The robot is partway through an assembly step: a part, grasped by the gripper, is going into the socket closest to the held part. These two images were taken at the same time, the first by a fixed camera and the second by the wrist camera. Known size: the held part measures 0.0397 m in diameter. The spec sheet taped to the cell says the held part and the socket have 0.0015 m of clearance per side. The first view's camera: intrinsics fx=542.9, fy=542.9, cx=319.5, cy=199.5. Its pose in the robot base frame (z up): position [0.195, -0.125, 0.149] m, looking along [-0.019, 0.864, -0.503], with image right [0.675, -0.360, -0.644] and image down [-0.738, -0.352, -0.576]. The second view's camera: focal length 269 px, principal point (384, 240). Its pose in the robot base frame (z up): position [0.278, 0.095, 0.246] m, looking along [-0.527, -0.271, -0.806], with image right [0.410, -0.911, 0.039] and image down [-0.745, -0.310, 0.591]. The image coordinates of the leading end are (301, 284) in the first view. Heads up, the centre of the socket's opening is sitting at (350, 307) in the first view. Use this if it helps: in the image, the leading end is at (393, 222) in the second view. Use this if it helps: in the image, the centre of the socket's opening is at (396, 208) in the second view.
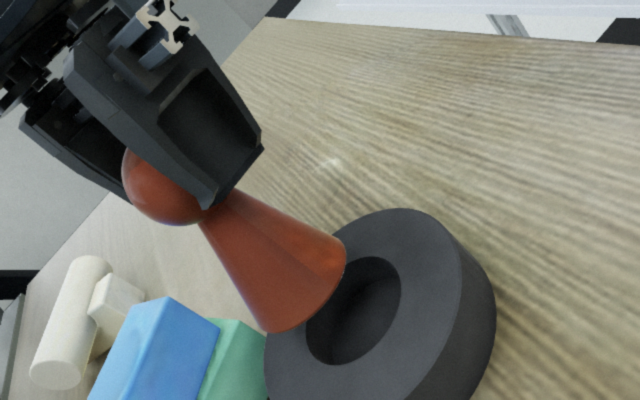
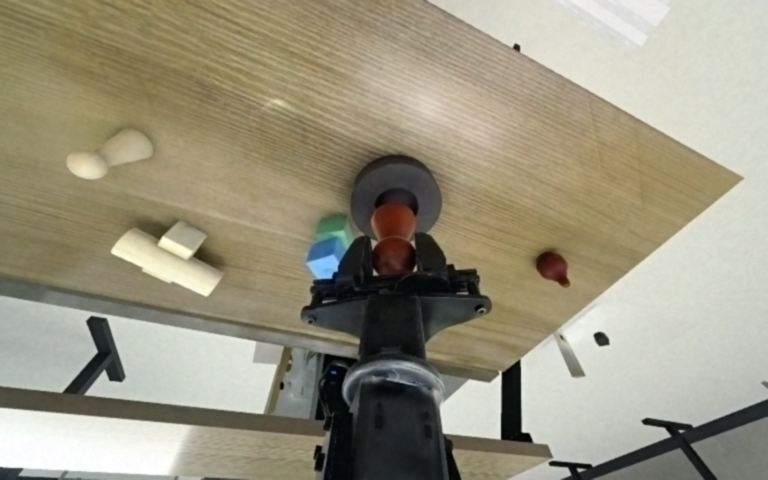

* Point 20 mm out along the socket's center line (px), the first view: (314, 279)
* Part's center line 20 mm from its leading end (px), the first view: (262, 248)
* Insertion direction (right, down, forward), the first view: [0.64, 0.58, 0.50]
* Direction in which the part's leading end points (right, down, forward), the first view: [0.63, 0.66, 0.42]
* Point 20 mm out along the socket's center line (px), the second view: (398, 219)
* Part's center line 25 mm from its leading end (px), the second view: (393, 236)
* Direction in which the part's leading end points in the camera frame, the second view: [0.02, -0.51, 0.86]
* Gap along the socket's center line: 21 mm
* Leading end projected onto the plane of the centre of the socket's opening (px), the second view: (391, 211)
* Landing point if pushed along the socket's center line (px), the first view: (339, 313)

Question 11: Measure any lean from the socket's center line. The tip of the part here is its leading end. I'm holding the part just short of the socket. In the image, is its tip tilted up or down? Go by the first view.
Down

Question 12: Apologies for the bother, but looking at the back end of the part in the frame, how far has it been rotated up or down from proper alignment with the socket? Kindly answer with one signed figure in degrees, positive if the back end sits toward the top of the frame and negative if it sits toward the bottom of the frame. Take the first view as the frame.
+5°

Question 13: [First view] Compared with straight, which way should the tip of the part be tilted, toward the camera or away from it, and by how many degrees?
Away from the camera, 5°

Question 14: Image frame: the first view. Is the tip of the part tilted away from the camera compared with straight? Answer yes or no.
no

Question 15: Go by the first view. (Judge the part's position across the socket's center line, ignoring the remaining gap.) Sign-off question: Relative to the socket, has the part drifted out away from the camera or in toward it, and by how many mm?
Out away from the camera, 3 mm

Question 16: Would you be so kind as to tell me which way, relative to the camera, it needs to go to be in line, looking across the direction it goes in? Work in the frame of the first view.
Toward the camera

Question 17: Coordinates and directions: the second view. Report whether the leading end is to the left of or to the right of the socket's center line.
Left

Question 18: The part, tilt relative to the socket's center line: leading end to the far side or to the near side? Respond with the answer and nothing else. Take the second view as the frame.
Far side

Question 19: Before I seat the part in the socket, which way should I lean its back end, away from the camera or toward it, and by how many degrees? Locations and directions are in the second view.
Away from the camera, by 6 degrees.

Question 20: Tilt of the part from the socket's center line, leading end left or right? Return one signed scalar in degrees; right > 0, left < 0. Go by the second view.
3

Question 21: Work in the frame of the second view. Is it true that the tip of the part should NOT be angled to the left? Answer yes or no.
no
